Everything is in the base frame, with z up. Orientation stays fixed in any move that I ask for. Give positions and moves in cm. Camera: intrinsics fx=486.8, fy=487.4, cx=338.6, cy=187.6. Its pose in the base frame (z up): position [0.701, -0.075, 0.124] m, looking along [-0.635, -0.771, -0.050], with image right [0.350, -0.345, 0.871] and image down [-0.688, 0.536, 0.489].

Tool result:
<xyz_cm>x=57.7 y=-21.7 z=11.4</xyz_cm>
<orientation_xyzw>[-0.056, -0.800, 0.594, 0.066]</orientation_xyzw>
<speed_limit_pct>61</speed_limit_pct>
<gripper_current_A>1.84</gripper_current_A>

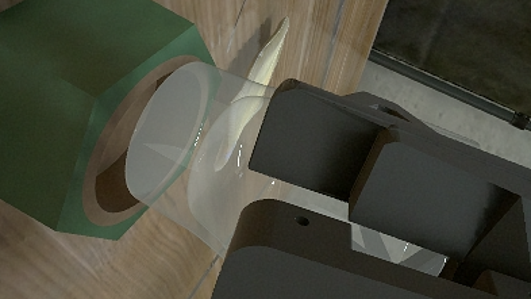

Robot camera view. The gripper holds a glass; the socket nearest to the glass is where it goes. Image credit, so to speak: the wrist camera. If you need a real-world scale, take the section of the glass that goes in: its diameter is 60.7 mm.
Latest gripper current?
1.84 A
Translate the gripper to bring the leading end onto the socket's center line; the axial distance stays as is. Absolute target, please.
x=57.1 y=-21.2 z=11.4
